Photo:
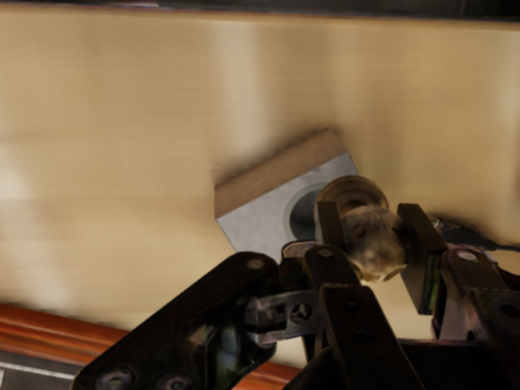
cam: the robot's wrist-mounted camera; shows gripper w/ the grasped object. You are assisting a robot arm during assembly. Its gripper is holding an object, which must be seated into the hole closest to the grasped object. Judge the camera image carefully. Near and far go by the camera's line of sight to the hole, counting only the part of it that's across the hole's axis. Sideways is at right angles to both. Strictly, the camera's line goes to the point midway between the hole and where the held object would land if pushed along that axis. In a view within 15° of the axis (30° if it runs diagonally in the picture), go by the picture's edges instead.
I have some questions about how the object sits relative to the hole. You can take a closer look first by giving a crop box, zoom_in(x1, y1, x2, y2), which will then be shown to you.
zoom_in(180, 30, 490, 340)
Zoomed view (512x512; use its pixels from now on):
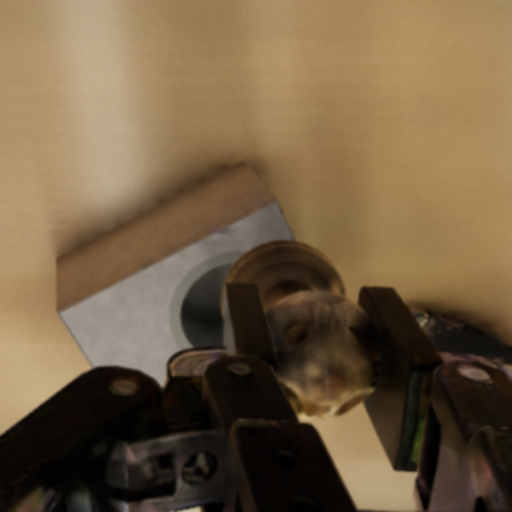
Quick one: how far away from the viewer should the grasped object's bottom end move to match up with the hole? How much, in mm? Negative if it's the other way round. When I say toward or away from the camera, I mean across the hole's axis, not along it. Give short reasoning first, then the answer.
Leading end at (281, 300), hole at (234, 312)
Gap along the axis ≈ 26.1 mm
Pushed straight in, it lands at (257, 261)
Its miss has a component of 34.0 px toward the viewer
Scale that way ≈ 3.04 px/mm
Offset = 34.0 / 3.04 = 11.2 mm
So: 11.2
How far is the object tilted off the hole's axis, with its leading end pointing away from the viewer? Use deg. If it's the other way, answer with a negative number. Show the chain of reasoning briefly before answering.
Leading end at (281, 300)
50 mm back along its center line: (319, 363)
If it were straight, that would be at (349, 406)
The difference has a component of 48.1 px toward the viewer
At about 4.2 px/mm, that's 48.1 / 4.2 = 11.5 mm
Its back end leans asin(11.5 / 50) = 13° that way, so its leading end points away from the viewer
So: 13
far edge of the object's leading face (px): (309, 351)
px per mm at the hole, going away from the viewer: 3.0
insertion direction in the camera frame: [-0.09, -0.39, 0.92]
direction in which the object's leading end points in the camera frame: [0.04, -0.21, 0.98]
